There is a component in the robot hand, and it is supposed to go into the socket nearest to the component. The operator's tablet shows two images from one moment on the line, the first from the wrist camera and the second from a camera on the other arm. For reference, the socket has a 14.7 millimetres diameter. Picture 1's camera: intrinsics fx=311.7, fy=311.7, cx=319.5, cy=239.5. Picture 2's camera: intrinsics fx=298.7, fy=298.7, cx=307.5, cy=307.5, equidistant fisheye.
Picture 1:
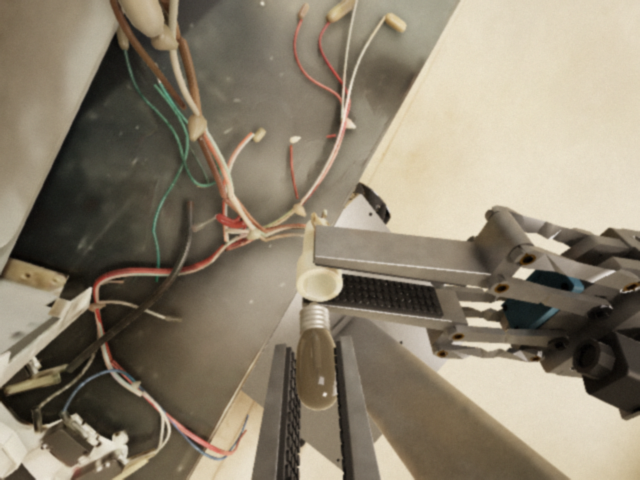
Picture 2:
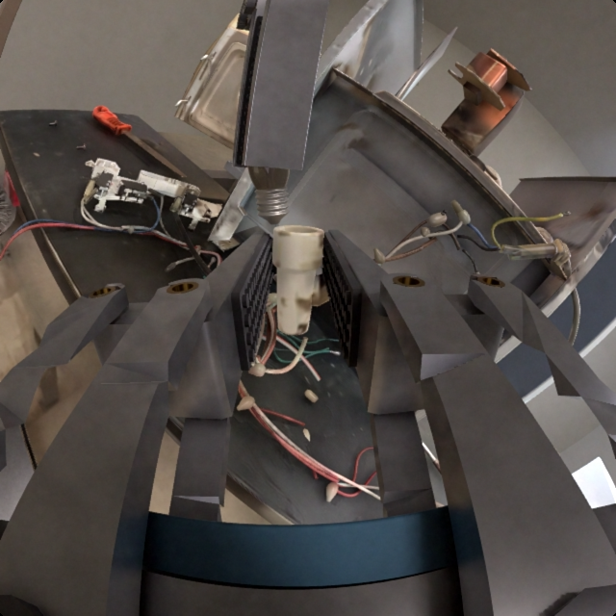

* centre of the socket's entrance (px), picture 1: [319, 286]
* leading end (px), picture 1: [313, 303]
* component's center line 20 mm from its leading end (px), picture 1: [315, 343]
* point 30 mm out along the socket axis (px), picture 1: [320, 342]
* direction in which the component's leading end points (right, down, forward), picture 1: [-0.07, -0.71, 0.70]
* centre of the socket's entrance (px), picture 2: [298, 229]
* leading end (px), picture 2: [274, 224]
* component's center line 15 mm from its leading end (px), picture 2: [271, 189]
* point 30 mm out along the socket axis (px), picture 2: [303, 158]
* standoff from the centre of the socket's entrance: 2 mm
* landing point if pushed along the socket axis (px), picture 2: [274, 227]
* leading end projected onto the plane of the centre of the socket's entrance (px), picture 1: [313, 301]
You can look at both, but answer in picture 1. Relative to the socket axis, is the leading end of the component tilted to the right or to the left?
left
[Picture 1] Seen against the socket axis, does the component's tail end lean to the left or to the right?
right
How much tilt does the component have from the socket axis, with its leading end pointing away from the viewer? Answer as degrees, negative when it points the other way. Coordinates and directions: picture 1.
-9
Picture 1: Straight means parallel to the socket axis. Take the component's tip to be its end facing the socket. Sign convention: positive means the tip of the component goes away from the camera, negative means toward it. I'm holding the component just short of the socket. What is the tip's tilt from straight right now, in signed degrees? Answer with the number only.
-9
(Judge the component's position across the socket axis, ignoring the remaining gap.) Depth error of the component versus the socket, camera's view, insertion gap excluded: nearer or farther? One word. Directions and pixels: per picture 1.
farther
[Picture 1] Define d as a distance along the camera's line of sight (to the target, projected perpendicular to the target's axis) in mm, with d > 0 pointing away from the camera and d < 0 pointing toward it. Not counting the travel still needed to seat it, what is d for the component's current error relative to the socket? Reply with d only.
10
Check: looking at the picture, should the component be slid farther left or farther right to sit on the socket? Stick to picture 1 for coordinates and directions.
Farther right
